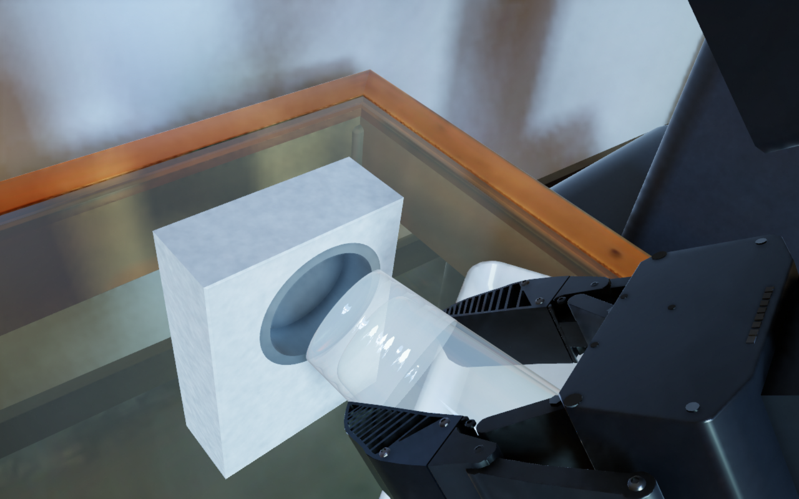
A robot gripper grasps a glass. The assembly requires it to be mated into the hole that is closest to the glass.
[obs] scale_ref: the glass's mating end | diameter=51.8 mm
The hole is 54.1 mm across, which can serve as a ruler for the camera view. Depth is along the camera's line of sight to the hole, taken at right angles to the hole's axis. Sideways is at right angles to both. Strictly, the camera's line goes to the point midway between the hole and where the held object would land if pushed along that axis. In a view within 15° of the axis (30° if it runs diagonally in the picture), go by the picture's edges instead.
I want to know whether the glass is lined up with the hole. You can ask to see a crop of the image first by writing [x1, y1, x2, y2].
[160, 149, 510, 499]
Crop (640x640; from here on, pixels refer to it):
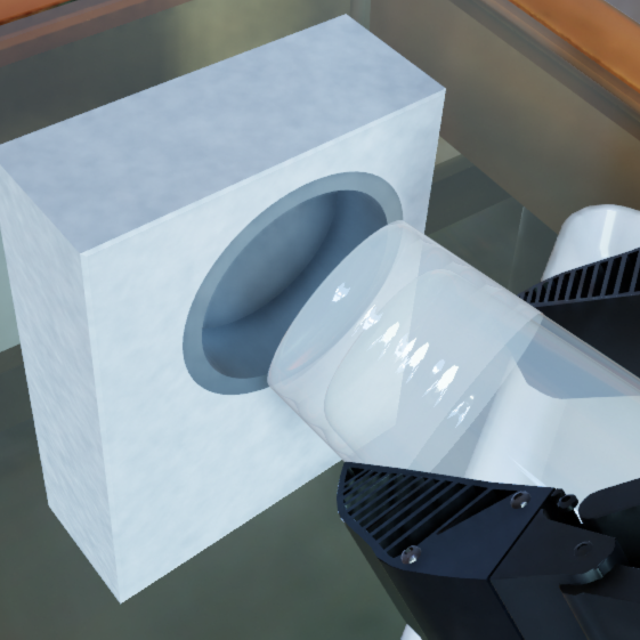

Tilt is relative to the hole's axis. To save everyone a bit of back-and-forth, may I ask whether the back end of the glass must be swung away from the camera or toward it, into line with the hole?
Toward

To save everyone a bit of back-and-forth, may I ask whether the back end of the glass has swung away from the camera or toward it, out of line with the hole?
Away

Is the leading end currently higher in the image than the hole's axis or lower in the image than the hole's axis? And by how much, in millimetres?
higher, 3.4 mm

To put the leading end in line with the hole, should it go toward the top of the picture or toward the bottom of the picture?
down

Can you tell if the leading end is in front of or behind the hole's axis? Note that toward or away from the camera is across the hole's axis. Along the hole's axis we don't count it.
behind

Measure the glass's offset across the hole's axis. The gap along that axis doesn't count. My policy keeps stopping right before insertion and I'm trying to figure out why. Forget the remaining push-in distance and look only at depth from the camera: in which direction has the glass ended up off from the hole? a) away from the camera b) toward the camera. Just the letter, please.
a
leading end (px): (336, 302)
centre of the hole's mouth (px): (299, 286)
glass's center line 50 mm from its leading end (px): (505, 440)
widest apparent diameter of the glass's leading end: 213 px
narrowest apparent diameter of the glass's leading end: 50 px
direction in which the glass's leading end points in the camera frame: [-0.77, -0.59, 0.23]
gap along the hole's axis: 8.7 mm
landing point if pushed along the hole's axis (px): (313, 280)
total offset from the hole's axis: 4.2 mm
